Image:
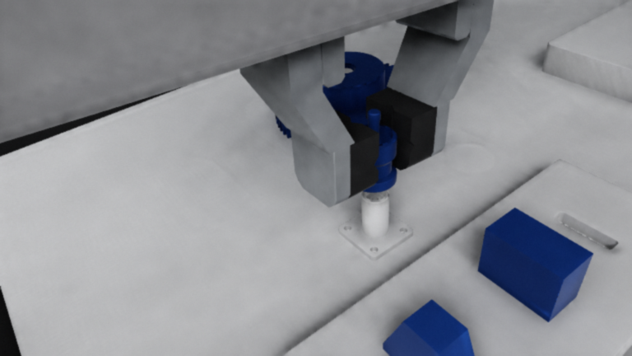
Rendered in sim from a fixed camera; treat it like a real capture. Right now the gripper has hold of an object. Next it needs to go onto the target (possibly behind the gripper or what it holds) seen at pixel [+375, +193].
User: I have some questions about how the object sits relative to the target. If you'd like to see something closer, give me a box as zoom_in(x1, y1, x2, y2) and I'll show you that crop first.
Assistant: zoom_in(300, 70, 460, 230)
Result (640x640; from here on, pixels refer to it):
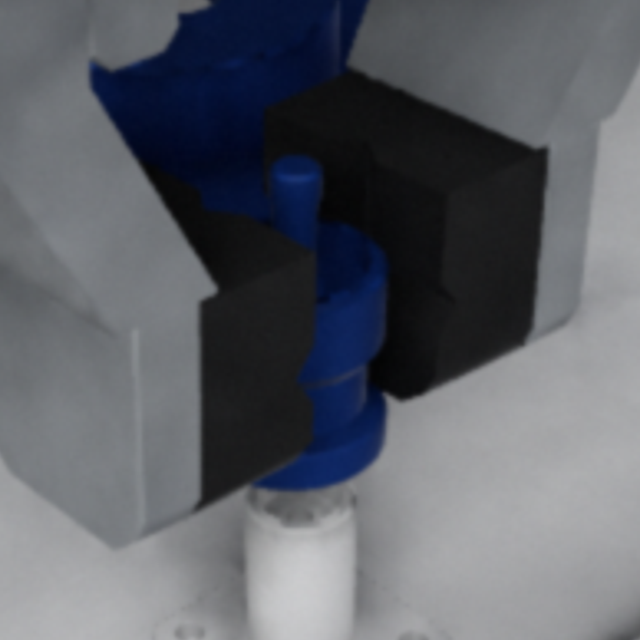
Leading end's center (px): (288,437)
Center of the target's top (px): (299,494)
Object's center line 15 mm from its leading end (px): (293,254)
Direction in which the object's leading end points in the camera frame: [0.04, 0.81, 0.58]
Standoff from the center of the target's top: 7 mm
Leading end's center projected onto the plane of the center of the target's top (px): (289,515)
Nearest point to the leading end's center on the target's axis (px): (298,416)
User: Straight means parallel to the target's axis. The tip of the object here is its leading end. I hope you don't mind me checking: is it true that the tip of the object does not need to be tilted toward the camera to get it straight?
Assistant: Yes
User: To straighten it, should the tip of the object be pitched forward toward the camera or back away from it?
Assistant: The tip should be pitched back away from the camera.
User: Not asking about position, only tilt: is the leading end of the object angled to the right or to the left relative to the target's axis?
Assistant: Left
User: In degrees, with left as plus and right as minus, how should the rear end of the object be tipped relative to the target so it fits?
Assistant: +2°
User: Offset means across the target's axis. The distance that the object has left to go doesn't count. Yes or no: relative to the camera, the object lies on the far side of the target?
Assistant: No
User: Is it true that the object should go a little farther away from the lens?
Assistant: Yes
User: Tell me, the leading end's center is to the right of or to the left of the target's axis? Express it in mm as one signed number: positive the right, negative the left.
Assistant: -1
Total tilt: 4 degrees
